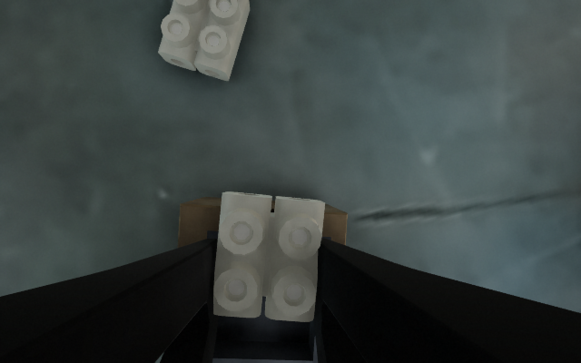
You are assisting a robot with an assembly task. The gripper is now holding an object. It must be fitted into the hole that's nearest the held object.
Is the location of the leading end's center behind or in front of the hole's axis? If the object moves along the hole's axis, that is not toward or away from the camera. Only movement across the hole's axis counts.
In front
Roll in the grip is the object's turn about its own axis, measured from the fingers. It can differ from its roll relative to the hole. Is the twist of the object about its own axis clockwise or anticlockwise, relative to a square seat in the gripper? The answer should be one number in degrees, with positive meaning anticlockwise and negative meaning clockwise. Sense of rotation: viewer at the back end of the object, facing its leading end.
-5.2
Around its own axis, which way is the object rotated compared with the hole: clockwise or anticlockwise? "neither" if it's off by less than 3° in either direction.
neither
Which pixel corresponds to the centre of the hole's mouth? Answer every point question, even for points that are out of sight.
[265, 302]
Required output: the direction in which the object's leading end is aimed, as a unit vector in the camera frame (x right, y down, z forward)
[-0.05, -0.01, 1.00]
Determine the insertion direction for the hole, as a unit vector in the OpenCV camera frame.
[-0.06, -0.01, 1.00]
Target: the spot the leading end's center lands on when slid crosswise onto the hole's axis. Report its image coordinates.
[265, 308]
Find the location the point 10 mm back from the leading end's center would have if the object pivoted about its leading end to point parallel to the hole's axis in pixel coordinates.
[268, 258]
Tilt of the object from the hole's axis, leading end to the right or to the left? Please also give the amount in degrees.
Right, 0.5°
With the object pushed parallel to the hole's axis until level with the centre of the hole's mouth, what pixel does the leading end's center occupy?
[268, 244]
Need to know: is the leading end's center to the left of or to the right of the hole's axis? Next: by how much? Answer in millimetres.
Right, 0.4 mm
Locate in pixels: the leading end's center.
[268, 247]
